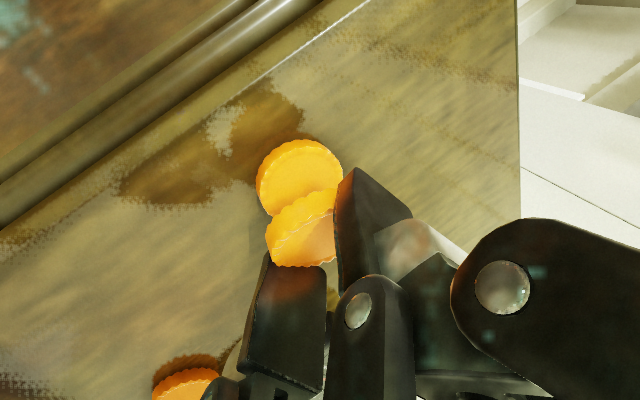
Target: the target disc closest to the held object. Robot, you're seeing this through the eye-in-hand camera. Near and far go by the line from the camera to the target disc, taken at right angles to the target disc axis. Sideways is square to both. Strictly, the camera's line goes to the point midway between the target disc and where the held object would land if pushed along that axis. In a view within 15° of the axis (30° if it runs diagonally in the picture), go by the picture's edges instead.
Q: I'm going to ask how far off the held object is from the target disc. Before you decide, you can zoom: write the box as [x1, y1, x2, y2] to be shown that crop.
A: [190, 80, 410, 300]
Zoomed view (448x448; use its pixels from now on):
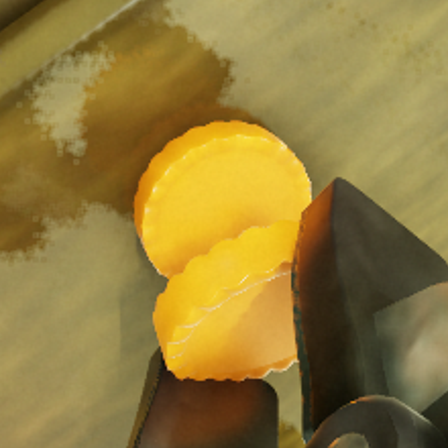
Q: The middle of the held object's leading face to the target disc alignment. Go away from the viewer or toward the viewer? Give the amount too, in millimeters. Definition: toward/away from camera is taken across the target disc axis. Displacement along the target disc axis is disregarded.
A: 4.1 mm away
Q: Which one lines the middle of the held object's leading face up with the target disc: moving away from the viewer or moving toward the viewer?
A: Away
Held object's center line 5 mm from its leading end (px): (272, 317)
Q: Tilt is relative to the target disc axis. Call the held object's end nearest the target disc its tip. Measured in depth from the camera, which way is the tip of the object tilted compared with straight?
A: Toward the camera
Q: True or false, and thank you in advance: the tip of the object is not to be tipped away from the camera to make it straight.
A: False
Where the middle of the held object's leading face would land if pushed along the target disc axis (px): (210, 210)
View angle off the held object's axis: 62 deg
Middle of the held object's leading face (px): (260, 288)
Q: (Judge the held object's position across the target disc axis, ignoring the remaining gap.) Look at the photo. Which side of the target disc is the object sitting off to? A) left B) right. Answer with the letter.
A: A
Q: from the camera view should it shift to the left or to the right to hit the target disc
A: to the right
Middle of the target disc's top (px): (231, 219)
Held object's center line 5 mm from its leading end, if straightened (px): (273, 309)
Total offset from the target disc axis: 4.6 mm
